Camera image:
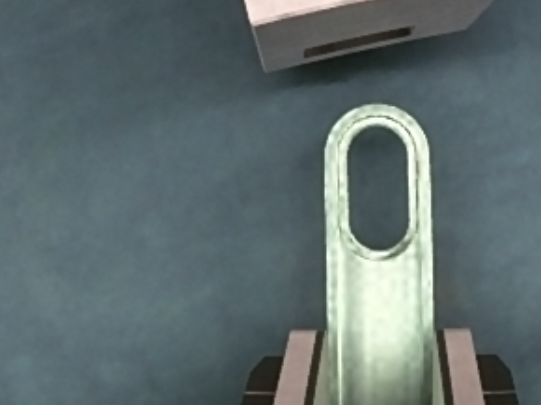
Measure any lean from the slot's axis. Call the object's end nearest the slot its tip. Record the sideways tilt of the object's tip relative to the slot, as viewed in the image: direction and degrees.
Right, 12.5°

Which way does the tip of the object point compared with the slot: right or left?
Right

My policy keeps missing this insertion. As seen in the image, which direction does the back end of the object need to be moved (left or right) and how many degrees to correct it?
Right, 12.5 degrees

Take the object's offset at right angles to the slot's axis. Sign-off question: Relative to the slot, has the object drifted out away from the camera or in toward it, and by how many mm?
Out away from the camera, 3.5 mm

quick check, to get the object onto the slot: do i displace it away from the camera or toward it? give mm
toward the camera, 3.5 mm

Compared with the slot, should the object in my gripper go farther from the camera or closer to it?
It should go closer to the camera.
